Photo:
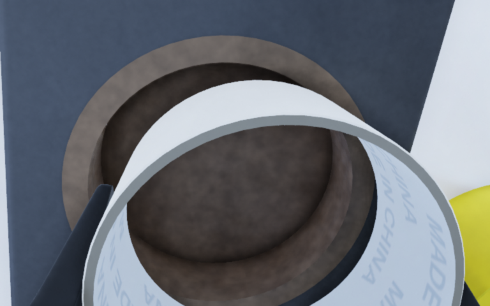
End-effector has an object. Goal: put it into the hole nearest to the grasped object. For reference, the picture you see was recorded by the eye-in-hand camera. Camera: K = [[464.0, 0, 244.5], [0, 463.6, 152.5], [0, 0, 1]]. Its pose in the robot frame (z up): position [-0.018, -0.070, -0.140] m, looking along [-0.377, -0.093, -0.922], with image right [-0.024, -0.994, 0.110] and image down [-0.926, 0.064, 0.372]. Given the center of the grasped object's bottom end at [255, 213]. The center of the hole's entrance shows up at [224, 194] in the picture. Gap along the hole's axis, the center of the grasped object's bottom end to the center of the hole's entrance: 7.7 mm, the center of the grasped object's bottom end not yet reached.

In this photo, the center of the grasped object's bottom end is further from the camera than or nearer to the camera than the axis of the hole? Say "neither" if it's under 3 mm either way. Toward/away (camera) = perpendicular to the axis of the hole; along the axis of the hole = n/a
further
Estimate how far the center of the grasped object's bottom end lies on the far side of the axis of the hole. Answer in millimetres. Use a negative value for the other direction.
4.6
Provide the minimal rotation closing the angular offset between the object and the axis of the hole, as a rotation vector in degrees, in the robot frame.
[1, -5, 0]
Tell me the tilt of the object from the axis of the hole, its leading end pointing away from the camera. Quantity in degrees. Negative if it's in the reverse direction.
5.4
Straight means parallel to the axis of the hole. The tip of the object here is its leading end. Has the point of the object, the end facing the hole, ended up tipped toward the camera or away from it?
Away from it
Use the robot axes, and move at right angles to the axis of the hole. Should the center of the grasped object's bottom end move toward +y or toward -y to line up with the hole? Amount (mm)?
8.7 mm +y
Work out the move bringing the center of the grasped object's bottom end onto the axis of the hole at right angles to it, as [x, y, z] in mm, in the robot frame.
[3.4, 8.7, 0.0]
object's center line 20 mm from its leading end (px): [264, 245]
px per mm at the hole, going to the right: 3.2
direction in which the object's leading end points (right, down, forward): [-0.10, -0.28, 0.95]
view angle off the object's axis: 25.0 degrees
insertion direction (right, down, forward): [-0.11, -0.37, 0.92]
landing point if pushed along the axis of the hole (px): [251, 201]
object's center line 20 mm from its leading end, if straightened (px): [265, 251]
